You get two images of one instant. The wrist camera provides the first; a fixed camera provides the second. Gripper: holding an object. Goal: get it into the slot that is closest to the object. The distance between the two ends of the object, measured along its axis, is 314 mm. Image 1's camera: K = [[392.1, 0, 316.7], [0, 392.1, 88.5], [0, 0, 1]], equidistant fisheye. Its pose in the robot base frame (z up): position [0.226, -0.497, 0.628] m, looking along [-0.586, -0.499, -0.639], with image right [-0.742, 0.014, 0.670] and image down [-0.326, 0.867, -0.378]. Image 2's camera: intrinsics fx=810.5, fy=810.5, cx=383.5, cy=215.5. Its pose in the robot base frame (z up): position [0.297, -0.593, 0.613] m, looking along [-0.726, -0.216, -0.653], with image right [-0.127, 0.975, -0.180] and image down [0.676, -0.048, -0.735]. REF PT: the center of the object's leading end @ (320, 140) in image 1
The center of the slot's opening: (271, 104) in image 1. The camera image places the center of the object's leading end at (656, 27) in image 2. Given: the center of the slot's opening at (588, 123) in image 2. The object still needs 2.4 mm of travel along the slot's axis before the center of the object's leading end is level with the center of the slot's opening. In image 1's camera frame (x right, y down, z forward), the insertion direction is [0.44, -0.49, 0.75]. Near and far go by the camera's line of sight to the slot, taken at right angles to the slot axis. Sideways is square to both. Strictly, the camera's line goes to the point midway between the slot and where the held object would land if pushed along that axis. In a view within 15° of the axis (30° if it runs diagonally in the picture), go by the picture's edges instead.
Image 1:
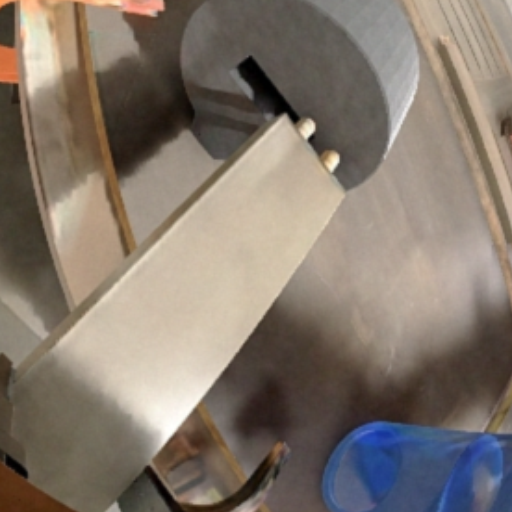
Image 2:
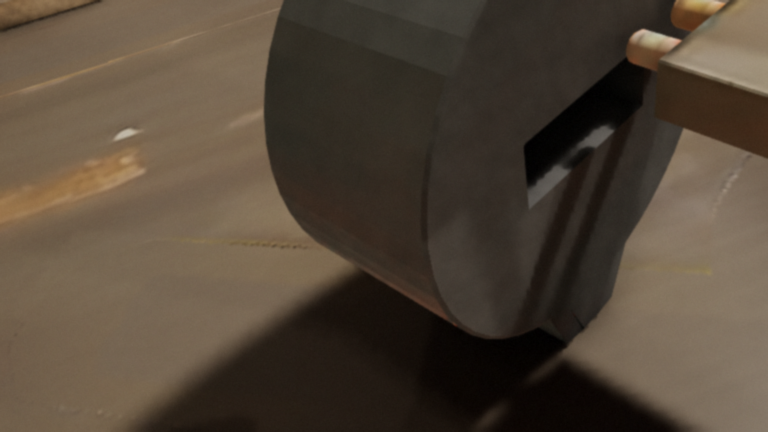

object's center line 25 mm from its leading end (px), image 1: (293, 173)
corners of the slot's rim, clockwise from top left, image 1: (228, 72), (250, 54), (315, 137), (290, 149)
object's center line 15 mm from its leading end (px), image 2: (712, 43)
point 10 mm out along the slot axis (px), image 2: (623, 135)
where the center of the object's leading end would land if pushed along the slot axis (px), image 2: (647, 24)
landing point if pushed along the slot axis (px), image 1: (322, 137)
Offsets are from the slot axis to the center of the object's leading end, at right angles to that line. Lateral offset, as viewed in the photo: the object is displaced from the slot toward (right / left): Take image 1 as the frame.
Right
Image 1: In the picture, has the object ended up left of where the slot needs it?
No
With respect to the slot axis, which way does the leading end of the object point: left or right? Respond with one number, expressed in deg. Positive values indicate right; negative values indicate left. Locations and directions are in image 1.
2
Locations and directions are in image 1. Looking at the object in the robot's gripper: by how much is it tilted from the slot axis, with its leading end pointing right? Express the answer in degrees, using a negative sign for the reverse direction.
2
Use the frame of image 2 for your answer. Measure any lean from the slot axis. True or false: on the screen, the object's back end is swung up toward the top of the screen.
False
